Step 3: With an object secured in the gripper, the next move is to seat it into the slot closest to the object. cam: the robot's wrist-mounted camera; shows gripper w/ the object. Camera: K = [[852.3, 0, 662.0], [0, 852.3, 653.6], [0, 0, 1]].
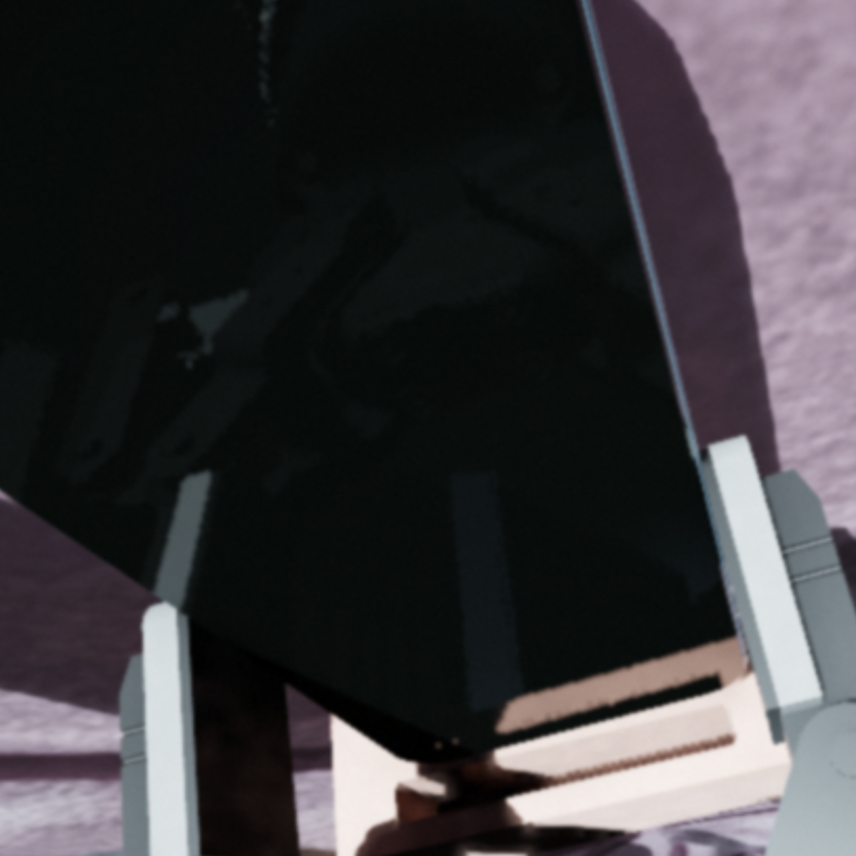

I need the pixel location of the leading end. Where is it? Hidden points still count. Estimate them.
(577, 711)

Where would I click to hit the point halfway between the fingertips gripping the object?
(463, 542)

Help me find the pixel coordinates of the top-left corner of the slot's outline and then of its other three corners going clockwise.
(394, 783), (727, 702), (737, 743), (397, 824)

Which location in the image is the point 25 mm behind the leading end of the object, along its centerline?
(538, 660)

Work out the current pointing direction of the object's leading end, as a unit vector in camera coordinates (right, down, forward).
[0.19, 0.42, 0.89]

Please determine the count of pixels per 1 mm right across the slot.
4.7

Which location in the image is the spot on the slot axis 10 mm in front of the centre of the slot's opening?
(546, 751)

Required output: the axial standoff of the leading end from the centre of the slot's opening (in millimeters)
5.1

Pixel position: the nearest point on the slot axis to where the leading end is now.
(554, 757)

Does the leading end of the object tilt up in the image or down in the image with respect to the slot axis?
Down

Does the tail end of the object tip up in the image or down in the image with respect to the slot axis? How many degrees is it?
4° up

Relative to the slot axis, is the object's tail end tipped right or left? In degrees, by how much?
1° left

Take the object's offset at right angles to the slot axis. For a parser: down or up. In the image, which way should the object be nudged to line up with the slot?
down

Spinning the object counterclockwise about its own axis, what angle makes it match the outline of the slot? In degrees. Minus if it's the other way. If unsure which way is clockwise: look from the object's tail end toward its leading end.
-1
